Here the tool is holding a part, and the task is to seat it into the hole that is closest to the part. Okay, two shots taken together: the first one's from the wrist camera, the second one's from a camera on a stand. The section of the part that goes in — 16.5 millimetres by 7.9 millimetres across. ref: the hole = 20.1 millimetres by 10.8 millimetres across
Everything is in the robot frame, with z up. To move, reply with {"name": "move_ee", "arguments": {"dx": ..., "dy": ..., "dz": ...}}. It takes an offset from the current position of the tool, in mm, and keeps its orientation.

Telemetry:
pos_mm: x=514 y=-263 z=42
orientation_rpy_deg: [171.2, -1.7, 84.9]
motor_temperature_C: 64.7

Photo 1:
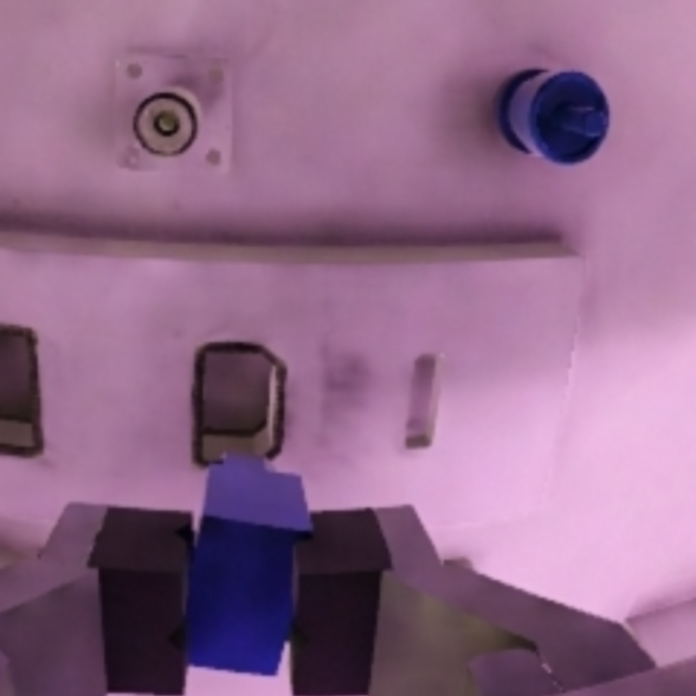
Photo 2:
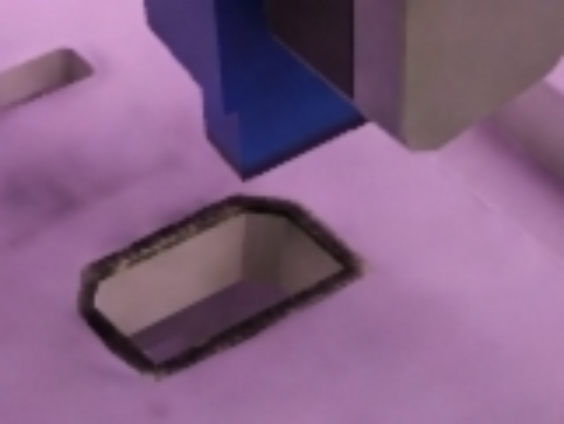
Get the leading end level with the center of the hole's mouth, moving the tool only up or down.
{"name": "move_ee", "arguments": {"dx": 0, "dy": 0, "dz": -13}}
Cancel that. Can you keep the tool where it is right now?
{"name": "move_ee", "arguments": {"dx": 0, "dy": 0, "dz": 0}}
